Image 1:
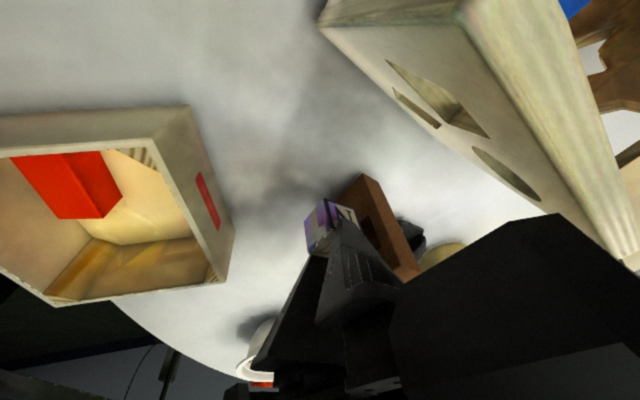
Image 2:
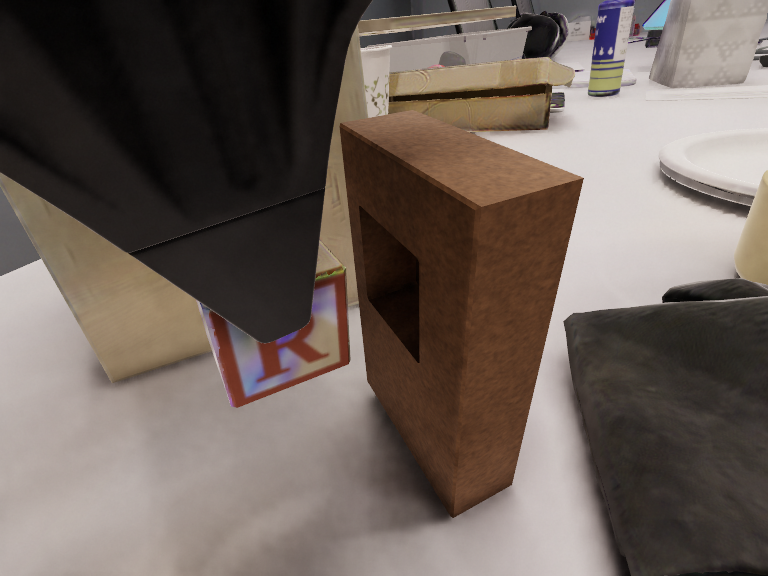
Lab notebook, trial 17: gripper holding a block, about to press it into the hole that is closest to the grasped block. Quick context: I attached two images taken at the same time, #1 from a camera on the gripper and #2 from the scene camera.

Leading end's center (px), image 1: [348, 234]
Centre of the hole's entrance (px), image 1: [360, 241]
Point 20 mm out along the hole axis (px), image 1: [341, 234]
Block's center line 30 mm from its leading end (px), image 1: [315, 225]
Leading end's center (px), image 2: [325, 288]
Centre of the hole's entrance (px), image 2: [388, 282]
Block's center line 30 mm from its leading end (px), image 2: [204, 324]
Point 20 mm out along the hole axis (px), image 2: [317, 306]
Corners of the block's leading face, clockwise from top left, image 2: [299, 215], [348, 266], [352, 364], [309, 303]
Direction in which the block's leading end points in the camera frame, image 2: [0.87, -0.27, 0.41]
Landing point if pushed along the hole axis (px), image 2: [381, 270]
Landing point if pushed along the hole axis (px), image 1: [364, 240]
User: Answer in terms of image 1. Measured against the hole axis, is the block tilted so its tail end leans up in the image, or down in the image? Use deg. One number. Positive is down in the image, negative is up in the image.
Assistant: 5.0
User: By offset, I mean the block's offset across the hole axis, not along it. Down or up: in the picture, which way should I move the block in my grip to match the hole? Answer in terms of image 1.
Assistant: down
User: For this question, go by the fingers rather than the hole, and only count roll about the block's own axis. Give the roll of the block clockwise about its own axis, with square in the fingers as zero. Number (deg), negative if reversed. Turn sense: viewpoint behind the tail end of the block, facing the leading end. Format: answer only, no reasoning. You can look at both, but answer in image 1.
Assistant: -0.1
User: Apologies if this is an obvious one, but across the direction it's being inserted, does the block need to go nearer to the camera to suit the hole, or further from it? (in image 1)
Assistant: further
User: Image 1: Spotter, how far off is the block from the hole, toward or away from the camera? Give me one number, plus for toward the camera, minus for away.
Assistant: +3.8 mm
